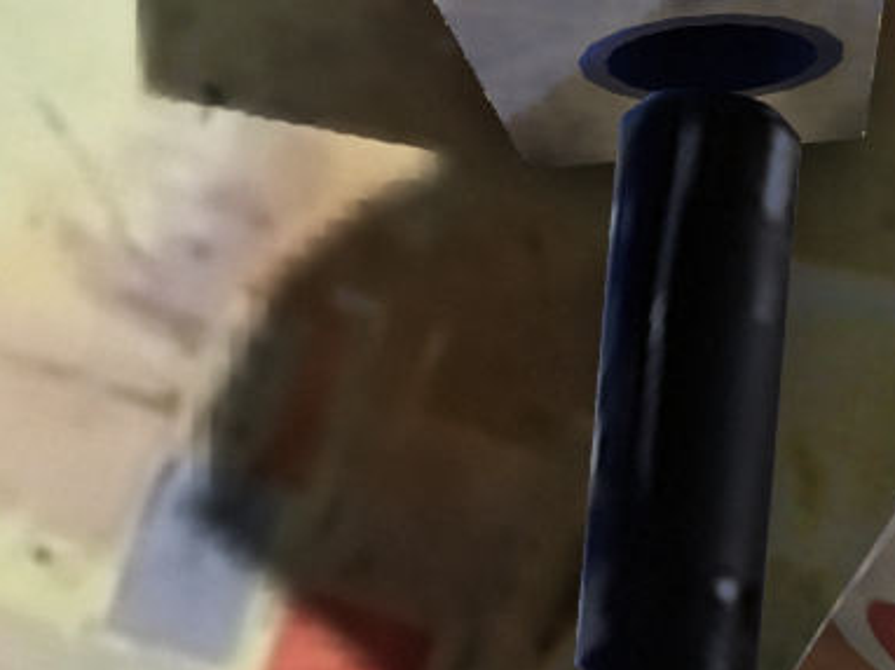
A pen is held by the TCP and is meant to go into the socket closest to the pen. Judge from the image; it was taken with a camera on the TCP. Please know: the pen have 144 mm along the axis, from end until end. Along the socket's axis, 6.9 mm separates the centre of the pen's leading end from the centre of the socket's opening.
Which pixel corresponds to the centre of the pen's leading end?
(711, 109)

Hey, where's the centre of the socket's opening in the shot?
(711, 61)

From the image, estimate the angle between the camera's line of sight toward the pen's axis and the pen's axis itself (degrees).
68

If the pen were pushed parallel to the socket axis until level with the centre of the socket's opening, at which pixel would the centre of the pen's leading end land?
(707, 31)

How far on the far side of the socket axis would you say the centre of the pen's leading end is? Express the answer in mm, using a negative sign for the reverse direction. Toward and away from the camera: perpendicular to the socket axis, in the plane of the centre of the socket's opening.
-6.4

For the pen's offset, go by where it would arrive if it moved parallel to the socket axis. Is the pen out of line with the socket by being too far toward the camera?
Yes

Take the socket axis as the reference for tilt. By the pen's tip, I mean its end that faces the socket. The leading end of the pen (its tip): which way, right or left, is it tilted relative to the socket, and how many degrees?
Right, 8°

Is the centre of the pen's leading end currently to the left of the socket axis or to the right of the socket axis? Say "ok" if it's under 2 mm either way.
ok
